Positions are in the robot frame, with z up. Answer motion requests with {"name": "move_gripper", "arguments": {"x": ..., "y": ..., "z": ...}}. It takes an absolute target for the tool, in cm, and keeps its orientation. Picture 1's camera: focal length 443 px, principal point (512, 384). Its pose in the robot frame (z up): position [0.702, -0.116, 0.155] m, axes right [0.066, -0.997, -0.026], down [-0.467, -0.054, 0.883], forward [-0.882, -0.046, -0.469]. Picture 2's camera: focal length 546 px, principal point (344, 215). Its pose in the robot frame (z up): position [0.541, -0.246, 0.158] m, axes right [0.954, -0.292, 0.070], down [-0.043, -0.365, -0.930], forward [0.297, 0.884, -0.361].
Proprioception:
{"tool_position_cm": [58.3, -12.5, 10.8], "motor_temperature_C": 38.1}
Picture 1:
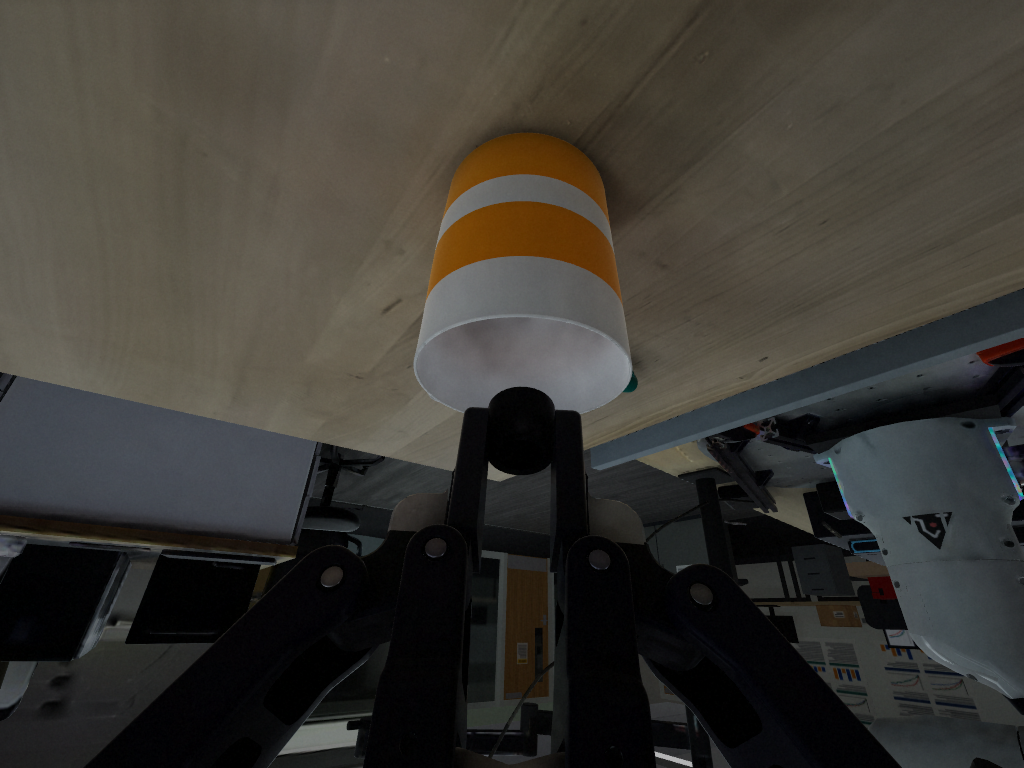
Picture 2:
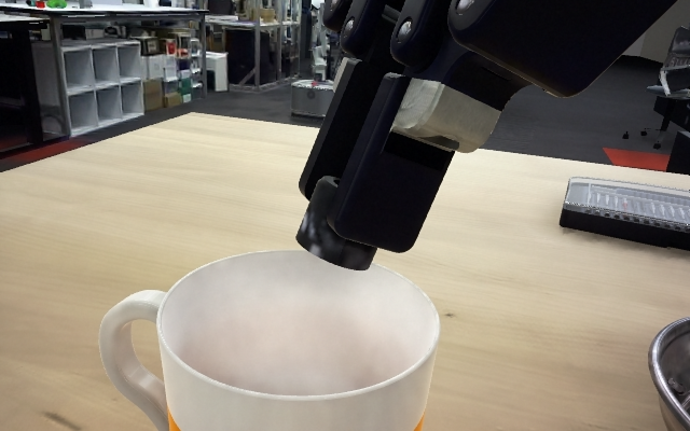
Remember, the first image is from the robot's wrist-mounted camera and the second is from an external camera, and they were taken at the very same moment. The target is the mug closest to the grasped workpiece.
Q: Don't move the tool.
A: {"name": "move_gripper", "arguments": {"x": 58.3, "y": -12.5, "z": 10.8}}

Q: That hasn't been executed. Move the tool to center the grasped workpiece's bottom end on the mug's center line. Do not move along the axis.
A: {"name": "move_gripper", "arguments": {"x": 57.5, "y": -12.6, "z": 10.8}}
